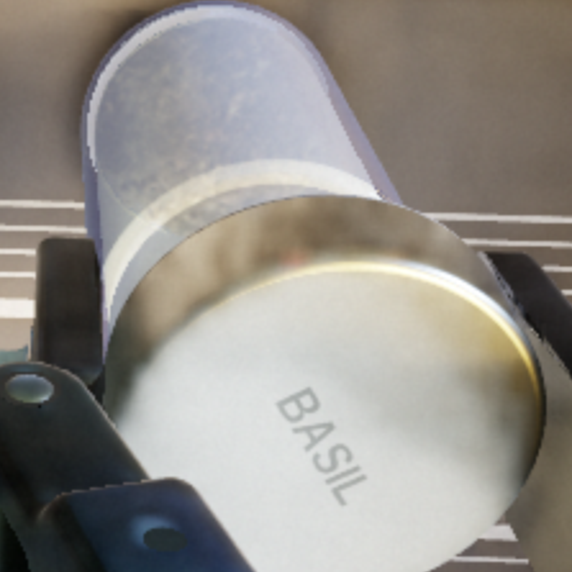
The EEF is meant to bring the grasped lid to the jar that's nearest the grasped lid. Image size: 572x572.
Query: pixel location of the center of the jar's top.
(264, 327)

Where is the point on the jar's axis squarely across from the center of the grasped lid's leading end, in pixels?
(289, 418)

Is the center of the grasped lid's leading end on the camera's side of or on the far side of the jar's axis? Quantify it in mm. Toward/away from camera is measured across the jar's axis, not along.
camera's side, 5.5 mm

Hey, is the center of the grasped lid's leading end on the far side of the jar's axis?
no

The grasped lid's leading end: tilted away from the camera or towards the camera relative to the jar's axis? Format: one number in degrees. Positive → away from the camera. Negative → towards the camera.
-3.8

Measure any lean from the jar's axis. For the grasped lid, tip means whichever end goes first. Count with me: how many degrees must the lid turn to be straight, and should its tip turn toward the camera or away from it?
3.8 degrees, away from the camera.

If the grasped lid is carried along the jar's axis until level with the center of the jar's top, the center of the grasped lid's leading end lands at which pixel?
(276, 284)

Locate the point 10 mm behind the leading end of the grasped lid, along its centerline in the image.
(319, 425)

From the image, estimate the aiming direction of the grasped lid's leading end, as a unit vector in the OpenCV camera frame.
[0.02, -0.55, 0.83]

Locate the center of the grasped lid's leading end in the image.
(304, 371)

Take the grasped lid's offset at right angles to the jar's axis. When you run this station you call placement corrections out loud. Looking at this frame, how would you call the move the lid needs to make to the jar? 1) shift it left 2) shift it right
1

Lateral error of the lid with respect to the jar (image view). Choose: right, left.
Right
